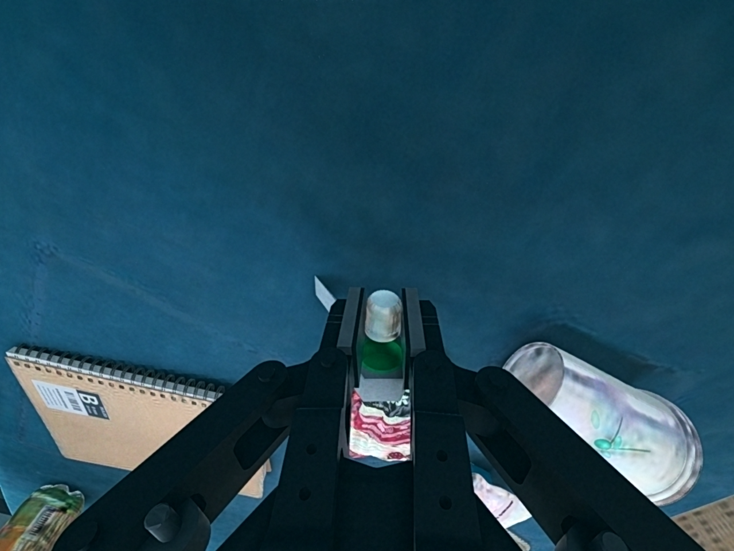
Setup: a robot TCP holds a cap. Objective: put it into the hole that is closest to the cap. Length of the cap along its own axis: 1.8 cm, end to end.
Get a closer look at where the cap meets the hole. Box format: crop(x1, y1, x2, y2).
crop(320, 270, 460, 410)
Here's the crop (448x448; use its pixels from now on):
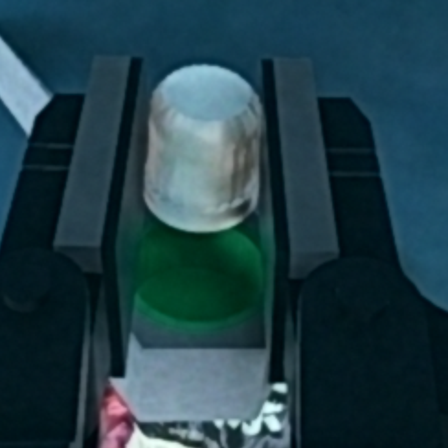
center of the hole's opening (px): (197, 268)
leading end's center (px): (201, 191)
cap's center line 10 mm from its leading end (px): (204, 137)
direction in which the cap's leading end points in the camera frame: [-0.02, 0.83, 0.56]
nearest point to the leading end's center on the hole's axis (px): (203, 201)
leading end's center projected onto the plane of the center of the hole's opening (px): (195, 257)
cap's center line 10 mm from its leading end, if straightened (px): (206, 136)
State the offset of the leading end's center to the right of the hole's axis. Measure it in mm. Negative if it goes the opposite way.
-0.5
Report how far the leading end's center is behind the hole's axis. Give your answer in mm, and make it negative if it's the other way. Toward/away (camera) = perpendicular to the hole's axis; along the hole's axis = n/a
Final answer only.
2.1
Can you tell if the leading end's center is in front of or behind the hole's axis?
behind
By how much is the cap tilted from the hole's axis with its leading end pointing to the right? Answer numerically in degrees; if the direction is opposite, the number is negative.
1.1
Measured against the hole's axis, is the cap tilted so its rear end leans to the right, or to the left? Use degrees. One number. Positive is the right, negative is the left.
-1.1
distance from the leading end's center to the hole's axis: 2.1 mm
